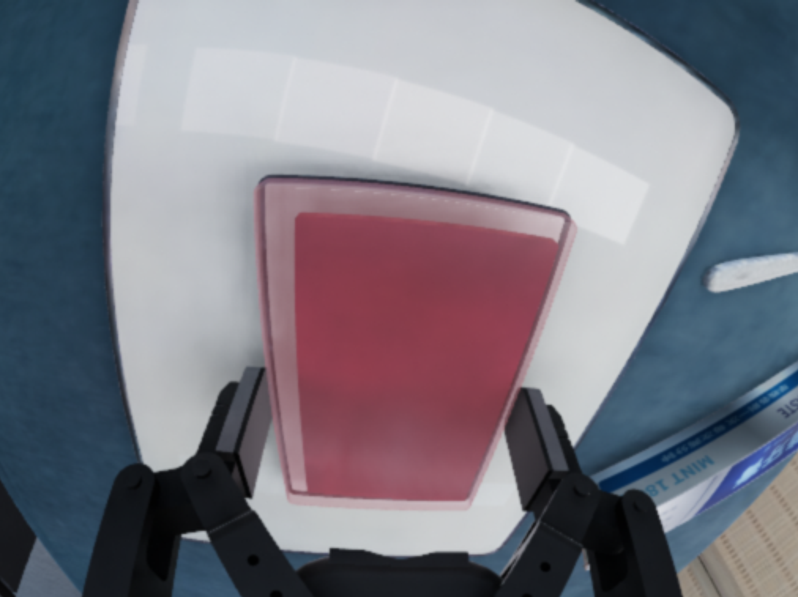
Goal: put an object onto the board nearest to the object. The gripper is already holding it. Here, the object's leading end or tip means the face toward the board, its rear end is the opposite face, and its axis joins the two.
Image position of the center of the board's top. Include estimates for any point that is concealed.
(389, 362)
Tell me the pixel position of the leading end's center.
(393, 387)
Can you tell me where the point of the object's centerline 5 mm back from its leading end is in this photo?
(393, 397)
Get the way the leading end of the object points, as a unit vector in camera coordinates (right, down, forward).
[-0.06, -0.64, 0.77]
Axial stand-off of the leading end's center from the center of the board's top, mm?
17.1 mm
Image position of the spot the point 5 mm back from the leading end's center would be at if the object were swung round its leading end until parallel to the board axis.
(395, 396)
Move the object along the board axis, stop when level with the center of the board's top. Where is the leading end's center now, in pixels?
(388, 359)
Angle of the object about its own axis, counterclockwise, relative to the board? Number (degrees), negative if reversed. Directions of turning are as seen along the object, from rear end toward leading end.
8.3
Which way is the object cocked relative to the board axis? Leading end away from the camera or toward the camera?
Toward
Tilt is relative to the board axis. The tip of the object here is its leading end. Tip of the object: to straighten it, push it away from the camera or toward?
Away
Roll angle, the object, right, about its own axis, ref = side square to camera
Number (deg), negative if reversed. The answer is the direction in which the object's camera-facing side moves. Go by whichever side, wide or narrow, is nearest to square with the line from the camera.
6.6
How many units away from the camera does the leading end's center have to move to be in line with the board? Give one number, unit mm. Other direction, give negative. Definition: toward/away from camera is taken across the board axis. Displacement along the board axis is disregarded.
1.3
